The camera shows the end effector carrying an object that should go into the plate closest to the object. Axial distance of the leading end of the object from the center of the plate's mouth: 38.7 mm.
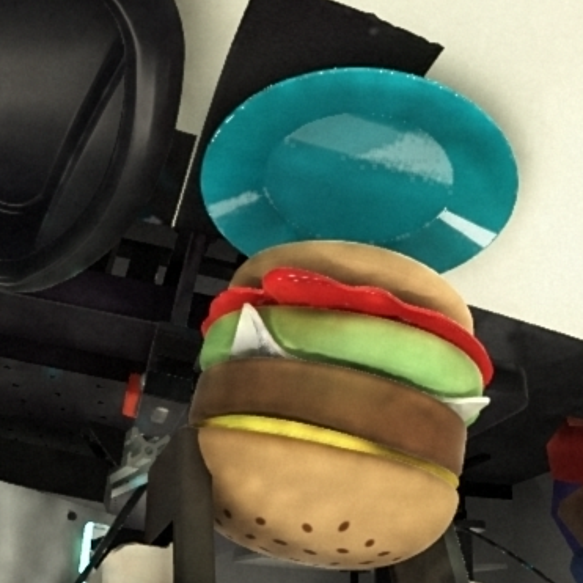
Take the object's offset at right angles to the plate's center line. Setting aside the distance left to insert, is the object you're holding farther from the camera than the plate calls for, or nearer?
Nearer
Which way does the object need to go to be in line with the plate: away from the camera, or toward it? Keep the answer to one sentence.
It needs to go away from the camera.
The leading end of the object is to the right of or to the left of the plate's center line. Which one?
Left
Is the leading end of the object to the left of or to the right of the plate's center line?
Left
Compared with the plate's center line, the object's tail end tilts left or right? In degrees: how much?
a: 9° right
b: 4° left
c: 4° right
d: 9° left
d
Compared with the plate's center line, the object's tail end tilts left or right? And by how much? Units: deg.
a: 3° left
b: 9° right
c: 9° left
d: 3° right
c
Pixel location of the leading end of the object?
[353, 298]
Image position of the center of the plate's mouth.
[360, 200]
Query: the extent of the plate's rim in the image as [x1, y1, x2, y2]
[211, 78, 508, 283]
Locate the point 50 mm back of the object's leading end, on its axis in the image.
[315, 484]
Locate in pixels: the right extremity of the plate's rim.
[507, 208]
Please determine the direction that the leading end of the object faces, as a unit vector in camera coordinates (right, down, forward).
[0.19, -0.92, 0.35]
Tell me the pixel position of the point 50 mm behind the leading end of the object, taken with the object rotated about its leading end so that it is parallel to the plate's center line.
[347, 484]
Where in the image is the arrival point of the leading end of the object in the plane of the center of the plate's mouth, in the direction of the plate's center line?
[356, 192]
